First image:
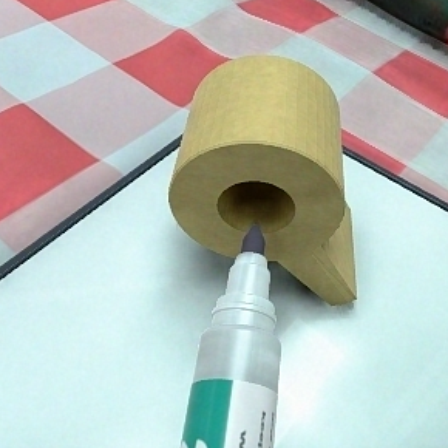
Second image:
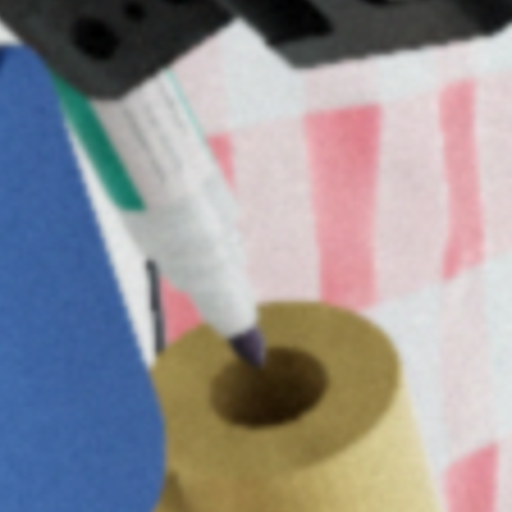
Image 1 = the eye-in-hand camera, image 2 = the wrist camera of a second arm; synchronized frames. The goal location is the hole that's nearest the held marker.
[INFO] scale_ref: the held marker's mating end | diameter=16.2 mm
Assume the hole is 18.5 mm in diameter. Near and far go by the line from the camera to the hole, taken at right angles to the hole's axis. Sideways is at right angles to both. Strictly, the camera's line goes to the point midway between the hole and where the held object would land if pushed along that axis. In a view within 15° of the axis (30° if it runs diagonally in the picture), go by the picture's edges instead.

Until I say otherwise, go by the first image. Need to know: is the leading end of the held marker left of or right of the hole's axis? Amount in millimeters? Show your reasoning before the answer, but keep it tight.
Leading end at [256, 225], hole at [256, 208]
Gap along the axis ≈ 4.8 mm
Pushed straight in, it lands at [257, 209]
Its miss has a component of 1.5 px right
Scale that way ≈ 4.28 px/mm
Offset = 1.5 / 4.28 = 0.4 mm
So: right, 0.4 mm

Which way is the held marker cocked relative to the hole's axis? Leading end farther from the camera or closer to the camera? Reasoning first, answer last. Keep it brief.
Leading end at [256, 225]
30 mm back along its center line: [238, 358]
If it were straight, that would be at [243, 348]
The difference has a component of 12.6 px farther from the camera
At about 2.55 px/mm, that's 12.6 / 2.55 = 4.9 mm
Its rear end leans asin(4.9 / 30) = 9° that way, so its leading end points closer to the camera
So: closer

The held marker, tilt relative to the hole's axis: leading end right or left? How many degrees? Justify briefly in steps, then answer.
Leading end at [256, 225]
30 mm back along its center line: [238, 358]
If it were straight, that would be at [243, 348]
The difference has a component of 4.1 px left
At about 5.27 px/mm, that's 4.1 / 5.27 = 0.8 mm
Its rear end leans asin(0.8 / 30) = 2° that way, so its leading end points right
So: right, 2 degrees
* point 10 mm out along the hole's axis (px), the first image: [252, 242]
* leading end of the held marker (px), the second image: [259, 365]
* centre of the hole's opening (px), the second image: [268, 387]
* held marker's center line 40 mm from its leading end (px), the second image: [148, 154]
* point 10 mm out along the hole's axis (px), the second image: [252, 337]
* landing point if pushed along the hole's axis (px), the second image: [267, 388]
